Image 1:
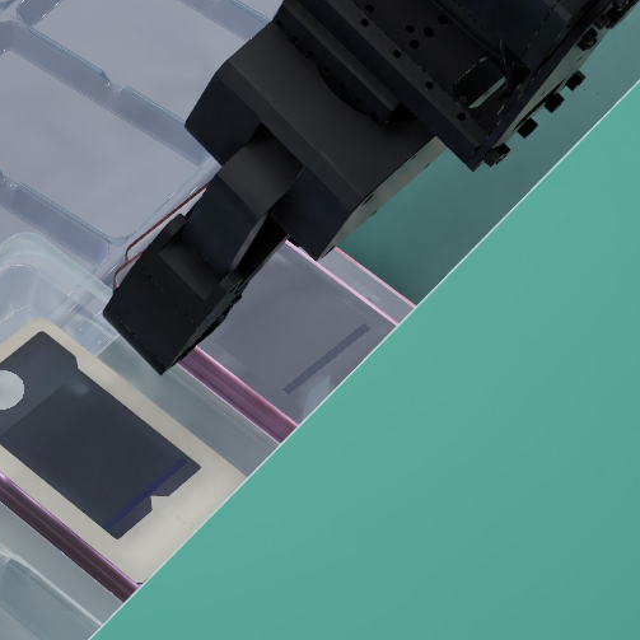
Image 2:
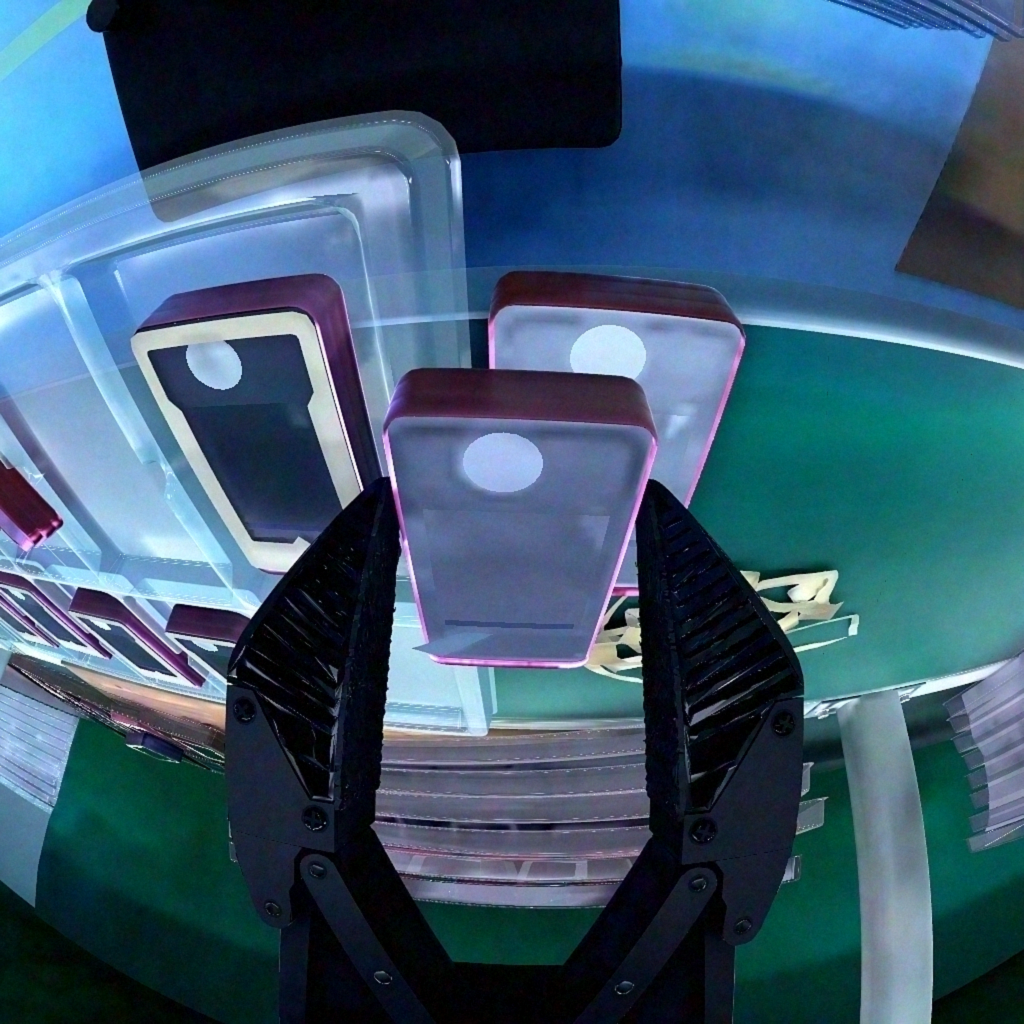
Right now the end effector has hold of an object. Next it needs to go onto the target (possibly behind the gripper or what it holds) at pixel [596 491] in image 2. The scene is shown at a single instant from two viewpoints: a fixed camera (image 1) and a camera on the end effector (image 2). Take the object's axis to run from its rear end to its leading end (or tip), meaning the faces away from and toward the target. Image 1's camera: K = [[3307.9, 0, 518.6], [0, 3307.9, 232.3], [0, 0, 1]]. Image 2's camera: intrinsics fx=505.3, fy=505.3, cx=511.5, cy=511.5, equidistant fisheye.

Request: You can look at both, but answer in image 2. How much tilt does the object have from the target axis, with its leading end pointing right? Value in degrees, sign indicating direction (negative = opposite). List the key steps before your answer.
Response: Leading end at (513,538)
10 mm back along its center line: (513,567)
If it were straight, that would be at (512,568)
The difference has a component of 0.8 px right
At about 3.81 px/mm, that's 0.8 / 3.81 = 0.2 mm
Its rear end leans asin(0.2 / 10) = 1° that way, so its leading end points left
Answer: -1

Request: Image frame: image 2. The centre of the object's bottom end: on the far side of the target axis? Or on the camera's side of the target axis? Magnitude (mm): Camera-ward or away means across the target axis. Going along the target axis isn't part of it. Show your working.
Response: Image 2: leading end at (513,538), target at (596,491)
Image 1: leading end at (282,356), target at (287,294)
Let g be the gap along the axis, d the offset away from image 2's camera, and s the offset to the right in image 2
s ≈ -21.9 mm
In image 2 it looks 10.6 mm out along the axis: 0.74 g + 0.67 d + 0.08 s = 10.6
In image 1 it looks -19.9 mm out along the axis: 0.61 g - 0.47 d + 0.64 s = -19.9
Solving: g = 2.5 mm, d = 15.7 mm
Answer: Far side, 15.7 mm

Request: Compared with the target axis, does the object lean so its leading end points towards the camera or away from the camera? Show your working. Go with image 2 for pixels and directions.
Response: If it were straight, the object would be seen about 52° from end-on
It's seen about 50° from end-on
Its rear end leans 52 - 50 = 2° towards the camera, so its leading end points away from the camera
Answer: Away

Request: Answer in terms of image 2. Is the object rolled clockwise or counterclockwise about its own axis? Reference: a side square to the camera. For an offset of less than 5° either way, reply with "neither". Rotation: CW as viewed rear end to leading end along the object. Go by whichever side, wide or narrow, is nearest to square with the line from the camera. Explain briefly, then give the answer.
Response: Across its leading end, its midline runs from (419,534) to (607,541)
Square to the camera, that would run from (419,535) to (608,540)
So it's rolled about 1° clockwise
Answer: neither

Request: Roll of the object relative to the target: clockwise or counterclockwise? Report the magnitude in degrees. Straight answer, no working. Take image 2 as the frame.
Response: 0°

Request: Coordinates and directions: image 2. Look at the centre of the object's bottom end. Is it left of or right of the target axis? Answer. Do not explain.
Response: Left
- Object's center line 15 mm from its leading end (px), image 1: (283,327)
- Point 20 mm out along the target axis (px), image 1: (288,256)
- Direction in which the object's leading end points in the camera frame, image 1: [-0.06, 0.65, 0.76]
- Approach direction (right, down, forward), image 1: [-0.08, 0.62, 0.78]
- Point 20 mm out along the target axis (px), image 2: (602,555)
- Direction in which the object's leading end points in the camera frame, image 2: [0.02, -0.74, 0.68]
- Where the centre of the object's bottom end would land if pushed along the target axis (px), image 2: (514,531)
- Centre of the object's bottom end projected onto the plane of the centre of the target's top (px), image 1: (282,361)
